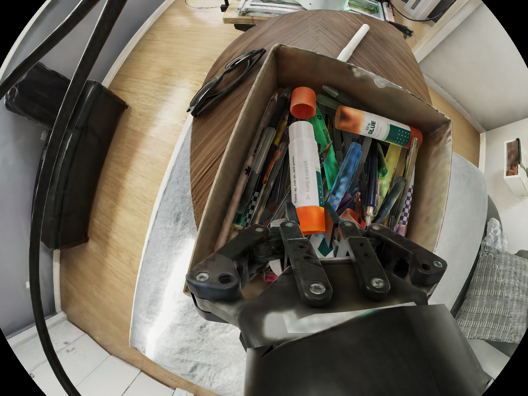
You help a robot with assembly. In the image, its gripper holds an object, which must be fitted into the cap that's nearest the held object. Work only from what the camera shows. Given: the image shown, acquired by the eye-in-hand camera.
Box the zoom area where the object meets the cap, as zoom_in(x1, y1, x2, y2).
zoom_in(200, 70, 360, 230)
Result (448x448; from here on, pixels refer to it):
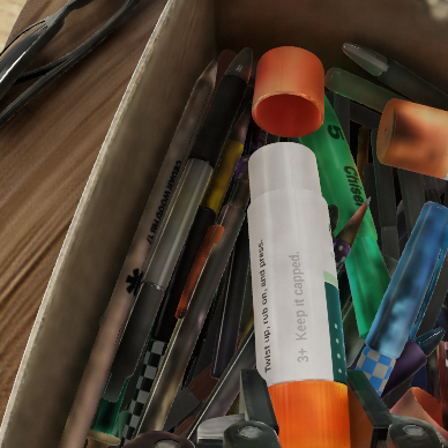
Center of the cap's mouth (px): (287, 115)
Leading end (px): (282, 162)
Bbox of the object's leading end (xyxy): [248, 141, 315, 181]
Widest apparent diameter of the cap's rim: 66 px
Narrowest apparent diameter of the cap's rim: 41 px
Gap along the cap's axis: 21.6 mm
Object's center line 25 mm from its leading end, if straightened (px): (277, 224)
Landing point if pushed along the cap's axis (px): (285, 115)
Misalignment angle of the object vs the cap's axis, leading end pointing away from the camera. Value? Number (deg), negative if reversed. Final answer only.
1
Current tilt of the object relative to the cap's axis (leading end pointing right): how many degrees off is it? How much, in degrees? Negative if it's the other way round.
-9
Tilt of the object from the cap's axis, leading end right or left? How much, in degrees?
Left, 9°
